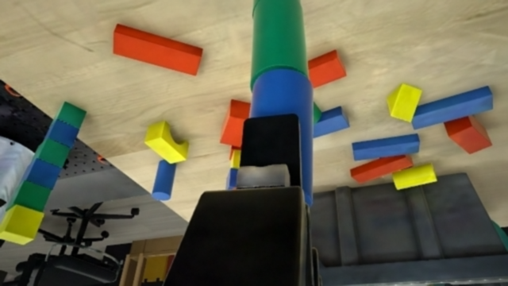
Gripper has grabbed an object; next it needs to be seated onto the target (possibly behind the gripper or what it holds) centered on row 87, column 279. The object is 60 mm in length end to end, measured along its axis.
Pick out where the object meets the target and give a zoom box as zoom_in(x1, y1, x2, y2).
zoom_in(230, 30, 340, 140)
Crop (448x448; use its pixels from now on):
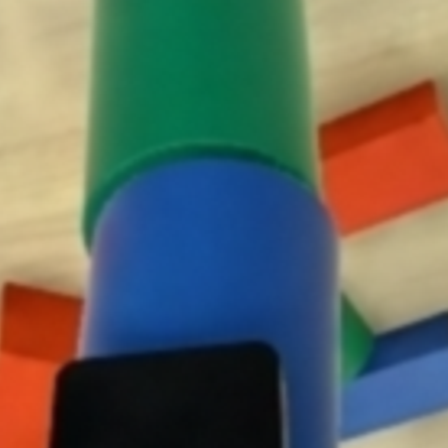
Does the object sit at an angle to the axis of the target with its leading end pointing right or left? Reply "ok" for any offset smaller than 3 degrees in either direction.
Right
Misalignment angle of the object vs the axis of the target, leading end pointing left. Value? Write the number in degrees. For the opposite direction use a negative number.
-4
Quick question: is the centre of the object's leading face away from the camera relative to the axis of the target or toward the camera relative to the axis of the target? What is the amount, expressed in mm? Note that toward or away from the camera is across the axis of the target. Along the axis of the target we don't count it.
0.5 mm toward
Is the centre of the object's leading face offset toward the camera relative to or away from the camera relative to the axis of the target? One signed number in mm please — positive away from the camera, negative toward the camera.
-0.5
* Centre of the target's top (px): [202, 234]
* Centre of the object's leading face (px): [216, 246]
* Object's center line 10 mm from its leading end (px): [211, 309]
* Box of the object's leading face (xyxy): [94, 155, 339, 325]
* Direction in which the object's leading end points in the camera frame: [0.10, -0.82, 0.56]
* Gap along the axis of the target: 2.5 mm
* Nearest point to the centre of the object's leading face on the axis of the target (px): [203, 249]
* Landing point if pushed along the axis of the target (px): [216, 231]
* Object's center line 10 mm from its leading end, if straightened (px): [217, 309]
